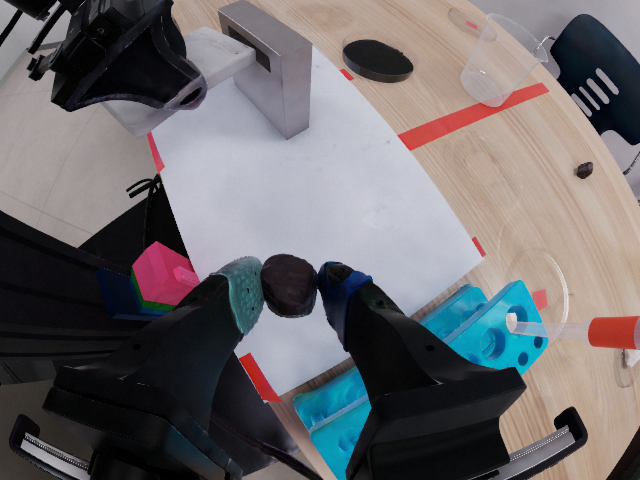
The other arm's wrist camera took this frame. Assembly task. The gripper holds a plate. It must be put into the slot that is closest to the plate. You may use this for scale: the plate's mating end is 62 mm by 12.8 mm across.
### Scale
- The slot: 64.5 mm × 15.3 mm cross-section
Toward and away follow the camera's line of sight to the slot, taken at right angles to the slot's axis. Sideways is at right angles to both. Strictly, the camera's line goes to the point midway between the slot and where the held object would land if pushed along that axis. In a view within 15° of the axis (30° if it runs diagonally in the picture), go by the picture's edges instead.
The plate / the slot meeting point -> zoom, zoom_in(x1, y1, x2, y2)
zoom_in(50, 0, 310, 260)
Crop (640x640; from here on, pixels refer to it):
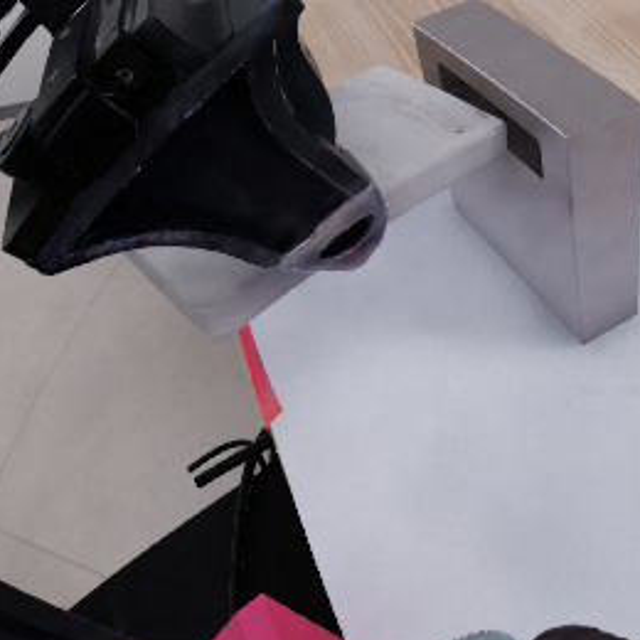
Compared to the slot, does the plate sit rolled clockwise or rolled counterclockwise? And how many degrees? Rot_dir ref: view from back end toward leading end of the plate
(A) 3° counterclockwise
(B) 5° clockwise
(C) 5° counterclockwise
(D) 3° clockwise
D
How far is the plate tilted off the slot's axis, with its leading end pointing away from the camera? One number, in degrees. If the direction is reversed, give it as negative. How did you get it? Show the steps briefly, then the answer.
If it were straight, the plate would be seen about 73° from end-on
It's seen about 56° from end-on
Its back end leans 73 - 56 = 17° towards the camera, so its leading end points away from the camera
So: 17
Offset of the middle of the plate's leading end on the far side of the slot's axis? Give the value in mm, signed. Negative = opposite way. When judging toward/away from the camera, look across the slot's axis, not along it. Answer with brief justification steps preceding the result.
Leading end at (443, 104), slot at (486, 115)
Gap along the axis ≈ 7.9 mm
Pushed straight in, it lands at (464, 94)
Its miss has a component of 11.1 px away from the camera
Scale that way ≈ 1.07 px/mm
Offset = 11.1 / 1.07 = 10.4 mm
So: 10.4
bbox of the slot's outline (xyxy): [436, 60, 544, 181]
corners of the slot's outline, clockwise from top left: (436, 60), (539, 141), (544, 181), (444, 95)
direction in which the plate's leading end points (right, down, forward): [0.60, -0.70, 0.39]
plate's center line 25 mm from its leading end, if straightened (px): (371, 139)
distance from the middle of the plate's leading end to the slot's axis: 14.0 mm
